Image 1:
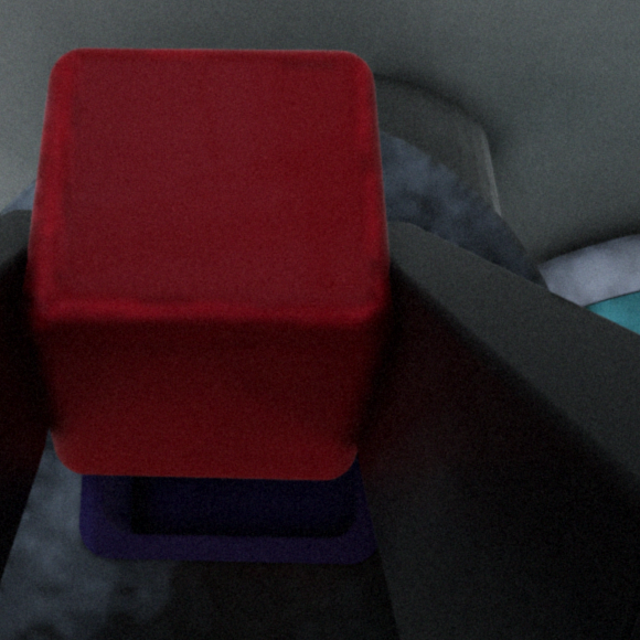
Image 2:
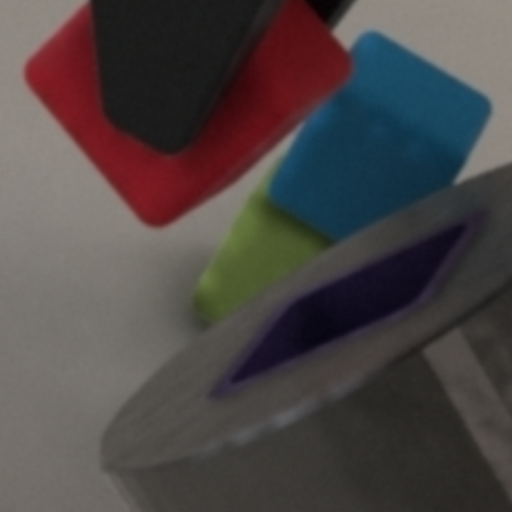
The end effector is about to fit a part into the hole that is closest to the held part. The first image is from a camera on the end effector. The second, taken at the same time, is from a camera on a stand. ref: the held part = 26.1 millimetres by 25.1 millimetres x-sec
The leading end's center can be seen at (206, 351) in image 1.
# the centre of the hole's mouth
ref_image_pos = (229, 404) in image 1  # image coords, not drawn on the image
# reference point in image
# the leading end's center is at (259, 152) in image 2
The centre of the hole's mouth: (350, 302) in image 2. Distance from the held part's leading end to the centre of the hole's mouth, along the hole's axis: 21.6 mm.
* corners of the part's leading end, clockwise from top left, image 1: (82, 233), (336, 237), (350, 487), (59, 480)
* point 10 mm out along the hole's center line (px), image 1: (218, 383)
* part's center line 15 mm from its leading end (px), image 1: (207, 259)
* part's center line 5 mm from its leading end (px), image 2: (233, 121)
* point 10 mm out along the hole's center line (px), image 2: (308, 233)
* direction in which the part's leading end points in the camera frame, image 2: [0.64, 0.76, -0.10]
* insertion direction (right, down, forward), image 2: [0.51, 0.85, 0.13]
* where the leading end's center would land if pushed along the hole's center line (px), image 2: (348, 302)
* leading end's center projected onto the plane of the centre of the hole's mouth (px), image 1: (231, 402)
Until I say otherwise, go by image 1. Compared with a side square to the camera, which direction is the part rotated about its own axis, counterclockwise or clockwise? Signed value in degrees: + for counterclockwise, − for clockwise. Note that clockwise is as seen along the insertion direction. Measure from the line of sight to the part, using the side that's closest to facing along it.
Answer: 0
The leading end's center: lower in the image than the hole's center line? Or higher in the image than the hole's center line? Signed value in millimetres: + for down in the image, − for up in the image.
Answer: -0.3
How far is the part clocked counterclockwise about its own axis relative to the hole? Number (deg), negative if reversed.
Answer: 1
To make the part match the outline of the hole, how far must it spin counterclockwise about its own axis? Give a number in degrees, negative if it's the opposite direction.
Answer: -1
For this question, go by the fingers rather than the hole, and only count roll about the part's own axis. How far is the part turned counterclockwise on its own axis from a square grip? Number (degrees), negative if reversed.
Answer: 1
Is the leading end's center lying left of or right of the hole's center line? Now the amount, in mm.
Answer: 0.3 mm right
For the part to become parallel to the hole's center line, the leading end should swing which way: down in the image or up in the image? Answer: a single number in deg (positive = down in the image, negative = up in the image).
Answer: -14
